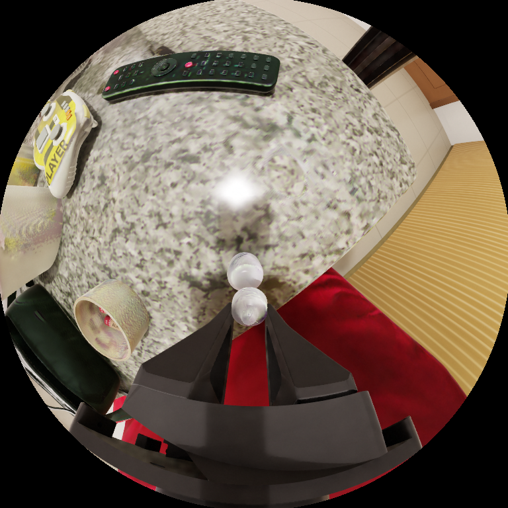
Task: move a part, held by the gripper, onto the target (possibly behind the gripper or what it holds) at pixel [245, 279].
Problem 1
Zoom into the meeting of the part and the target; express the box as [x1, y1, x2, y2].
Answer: [190, 240, 290, 340]
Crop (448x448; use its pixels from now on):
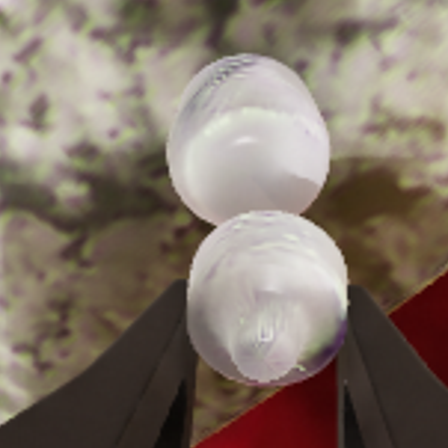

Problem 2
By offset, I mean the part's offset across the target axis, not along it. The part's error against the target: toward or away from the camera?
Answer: Away

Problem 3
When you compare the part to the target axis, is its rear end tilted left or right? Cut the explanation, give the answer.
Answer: left

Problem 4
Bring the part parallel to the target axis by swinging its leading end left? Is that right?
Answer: yes

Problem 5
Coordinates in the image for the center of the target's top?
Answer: (250, 175)

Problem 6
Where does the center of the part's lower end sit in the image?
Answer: (269, 277)

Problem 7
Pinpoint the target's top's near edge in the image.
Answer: (246, 127)

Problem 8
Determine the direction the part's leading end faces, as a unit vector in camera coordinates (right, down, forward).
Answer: [0.01, -0.25, 0.97]

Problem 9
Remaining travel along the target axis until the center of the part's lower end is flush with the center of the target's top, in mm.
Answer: 22 mm

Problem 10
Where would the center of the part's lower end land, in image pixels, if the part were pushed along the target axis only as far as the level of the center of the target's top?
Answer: (262, 212)

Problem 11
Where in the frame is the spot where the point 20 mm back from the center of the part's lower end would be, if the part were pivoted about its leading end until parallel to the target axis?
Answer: (277, 356)

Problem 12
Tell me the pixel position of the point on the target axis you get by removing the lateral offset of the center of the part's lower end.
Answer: (254, 235)
